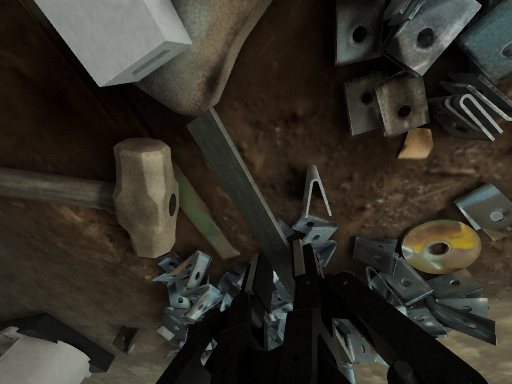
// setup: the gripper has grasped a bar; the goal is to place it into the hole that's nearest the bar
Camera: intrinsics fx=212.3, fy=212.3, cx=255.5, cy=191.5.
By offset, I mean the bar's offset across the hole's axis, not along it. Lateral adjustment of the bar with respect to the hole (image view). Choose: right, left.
Left
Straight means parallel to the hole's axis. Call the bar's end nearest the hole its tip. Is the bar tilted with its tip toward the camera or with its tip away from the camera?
It's tilted 9.8° with its tip away from the camera.
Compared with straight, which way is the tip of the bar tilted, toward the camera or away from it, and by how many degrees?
Away from the camera, 9.8°
